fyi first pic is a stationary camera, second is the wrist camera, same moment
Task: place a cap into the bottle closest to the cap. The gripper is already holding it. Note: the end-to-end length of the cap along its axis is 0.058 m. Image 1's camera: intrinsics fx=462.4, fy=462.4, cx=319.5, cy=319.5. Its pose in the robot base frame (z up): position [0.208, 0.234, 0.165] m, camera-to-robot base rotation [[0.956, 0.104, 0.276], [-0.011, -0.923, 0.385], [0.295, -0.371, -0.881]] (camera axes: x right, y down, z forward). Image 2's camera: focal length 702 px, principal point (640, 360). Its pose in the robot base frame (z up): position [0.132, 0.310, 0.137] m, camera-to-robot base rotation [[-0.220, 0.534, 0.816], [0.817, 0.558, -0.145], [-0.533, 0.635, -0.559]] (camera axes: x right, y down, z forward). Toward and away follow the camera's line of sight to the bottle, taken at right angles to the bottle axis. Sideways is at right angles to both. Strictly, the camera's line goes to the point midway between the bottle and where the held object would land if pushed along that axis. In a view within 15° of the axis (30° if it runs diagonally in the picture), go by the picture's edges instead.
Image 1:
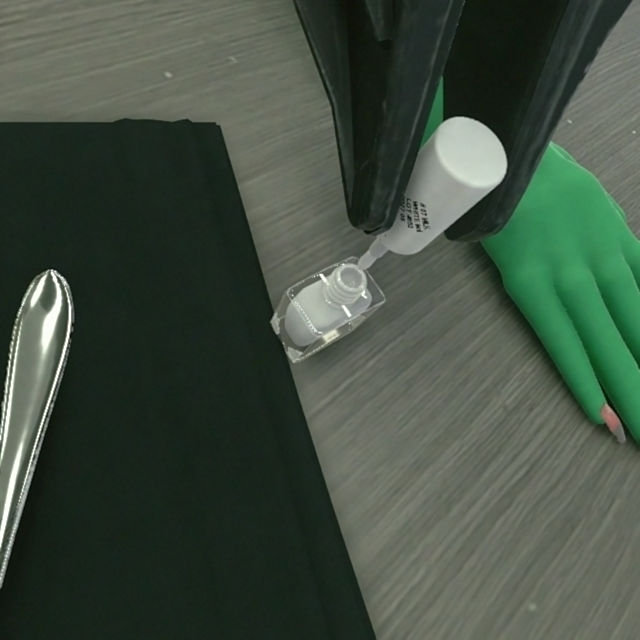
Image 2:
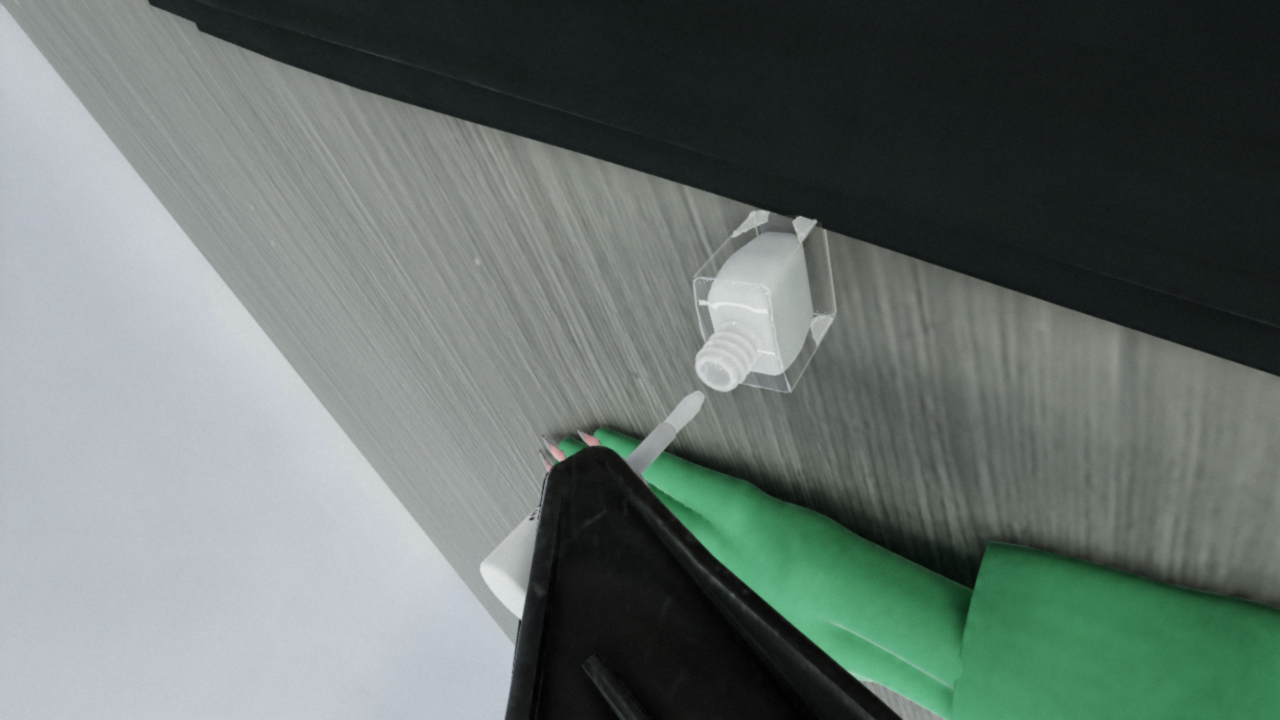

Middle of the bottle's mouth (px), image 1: (351, 277)
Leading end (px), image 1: (360, 267)
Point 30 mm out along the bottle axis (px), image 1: (393, 224)
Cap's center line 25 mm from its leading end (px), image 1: (396, 229)
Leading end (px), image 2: (700, 395)
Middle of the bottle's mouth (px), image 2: (714, 375)
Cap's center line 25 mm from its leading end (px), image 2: (628, 472)
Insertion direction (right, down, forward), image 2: [0.53, -0.63, 0.56]
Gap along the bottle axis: 7 mm
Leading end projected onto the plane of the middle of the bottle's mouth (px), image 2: (714, 375)
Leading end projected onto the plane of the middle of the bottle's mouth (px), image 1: (352, 277)
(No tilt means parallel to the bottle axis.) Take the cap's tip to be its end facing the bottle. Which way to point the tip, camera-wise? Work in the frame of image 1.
Toward the camera.
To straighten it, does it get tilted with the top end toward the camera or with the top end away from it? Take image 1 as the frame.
Top away
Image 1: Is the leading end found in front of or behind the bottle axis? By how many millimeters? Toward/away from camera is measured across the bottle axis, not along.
0 mm
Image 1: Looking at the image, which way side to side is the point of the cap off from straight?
Left
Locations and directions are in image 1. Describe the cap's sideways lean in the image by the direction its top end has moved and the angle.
Right, 3.1°
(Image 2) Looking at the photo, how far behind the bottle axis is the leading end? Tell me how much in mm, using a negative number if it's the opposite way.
0
